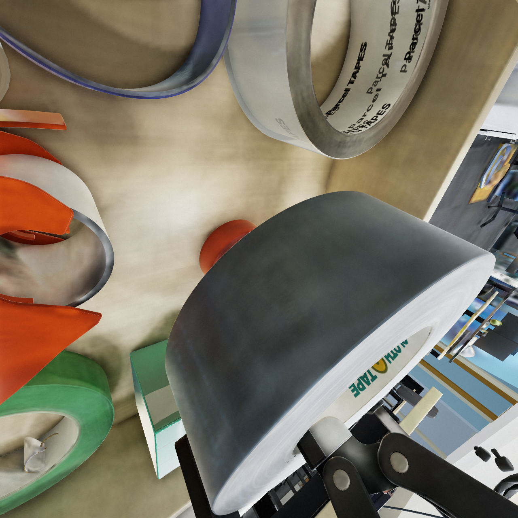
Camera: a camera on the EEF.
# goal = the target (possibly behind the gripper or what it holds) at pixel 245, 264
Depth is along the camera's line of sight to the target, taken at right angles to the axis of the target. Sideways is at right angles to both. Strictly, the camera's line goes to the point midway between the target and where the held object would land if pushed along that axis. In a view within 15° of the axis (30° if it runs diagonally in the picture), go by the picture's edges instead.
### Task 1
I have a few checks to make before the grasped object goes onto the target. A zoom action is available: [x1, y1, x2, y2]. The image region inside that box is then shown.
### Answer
[190, 180, 500, 490]
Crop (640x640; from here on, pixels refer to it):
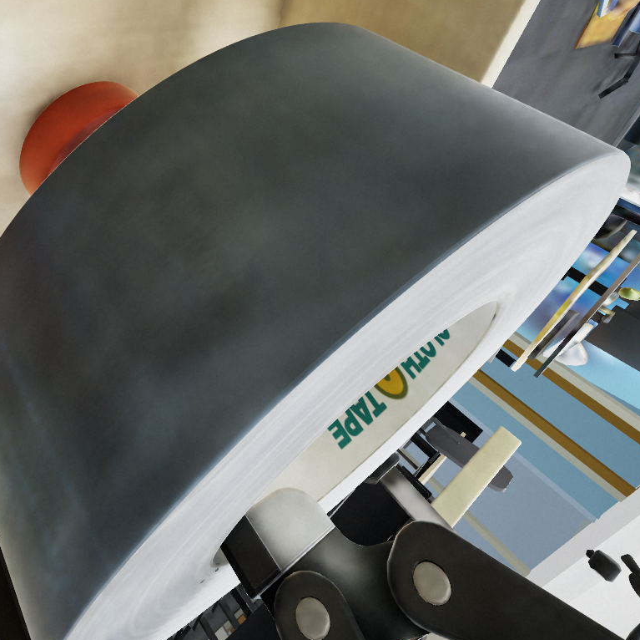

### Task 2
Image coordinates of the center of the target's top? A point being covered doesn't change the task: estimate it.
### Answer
(114, 175)

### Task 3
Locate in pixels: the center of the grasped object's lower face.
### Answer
(219, 274)

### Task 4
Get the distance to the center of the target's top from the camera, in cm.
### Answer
17.8 cm

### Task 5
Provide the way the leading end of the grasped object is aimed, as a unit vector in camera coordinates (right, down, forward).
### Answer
[-0.52, -0.56, 0.65]

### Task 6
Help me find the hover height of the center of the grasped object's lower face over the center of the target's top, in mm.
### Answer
56.2

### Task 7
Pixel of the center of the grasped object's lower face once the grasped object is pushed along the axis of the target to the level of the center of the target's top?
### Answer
(108, 166)

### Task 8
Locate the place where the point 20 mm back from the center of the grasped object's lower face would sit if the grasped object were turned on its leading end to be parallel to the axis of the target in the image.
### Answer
(275, 328)

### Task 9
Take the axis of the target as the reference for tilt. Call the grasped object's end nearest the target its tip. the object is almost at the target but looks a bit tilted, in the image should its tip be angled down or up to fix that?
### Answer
its tip should be angled down.

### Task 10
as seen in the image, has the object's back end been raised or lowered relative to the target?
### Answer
it's been lowered.

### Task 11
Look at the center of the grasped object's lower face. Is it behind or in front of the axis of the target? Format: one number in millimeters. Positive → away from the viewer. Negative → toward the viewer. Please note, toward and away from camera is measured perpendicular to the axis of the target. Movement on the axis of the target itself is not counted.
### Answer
-5.2

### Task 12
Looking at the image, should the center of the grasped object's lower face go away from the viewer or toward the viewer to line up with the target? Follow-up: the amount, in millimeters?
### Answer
5.2 mm away

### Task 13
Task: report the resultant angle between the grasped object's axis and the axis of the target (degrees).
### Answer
4
